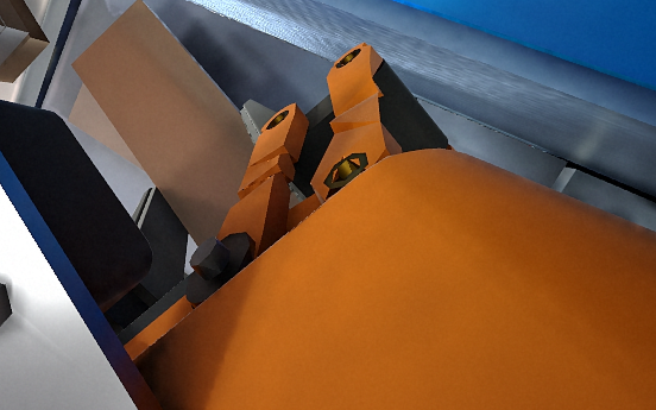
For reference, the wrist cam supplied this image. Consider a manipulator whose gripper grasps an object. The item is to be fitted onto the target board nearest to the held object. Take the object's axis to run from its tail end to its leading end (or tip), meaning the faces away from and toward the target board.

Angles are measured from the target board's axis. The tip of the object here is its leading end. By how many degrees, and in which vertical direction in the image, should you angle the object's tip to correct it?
9° up
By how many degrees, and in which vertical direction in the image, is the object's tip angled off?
9° down
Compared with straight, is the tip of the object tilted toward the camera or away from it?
The tip is tilted 6° away from the camera.
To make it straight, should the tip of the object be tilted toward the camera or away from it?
The tip should be tilted 6° toward the camera.
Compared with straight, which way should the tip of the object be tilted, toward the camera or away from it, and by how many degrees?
Toward the camera, 6°
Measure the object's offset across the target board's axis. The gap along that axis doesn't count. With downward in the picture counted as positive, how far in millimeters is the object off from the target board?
+9.3 mm
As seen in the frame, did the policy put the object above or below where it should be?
Below
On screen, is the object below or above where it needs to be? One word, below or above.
below
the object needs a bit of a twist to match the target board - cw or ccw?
ccw
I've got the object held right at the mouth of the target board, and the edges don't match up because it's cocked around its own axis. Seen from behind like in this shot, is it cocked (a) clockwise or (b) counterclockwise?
a
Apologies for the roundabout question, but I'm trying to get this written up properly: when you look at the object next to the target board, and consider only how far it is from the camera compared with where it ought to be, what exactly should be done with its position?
Move it farther from the camera
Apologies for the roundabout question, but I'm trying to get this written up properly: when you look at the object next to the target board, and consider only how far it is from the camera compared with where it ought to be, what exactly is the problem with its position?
It's too close to the camera
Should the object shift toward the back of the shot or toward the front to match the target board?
Toward the back
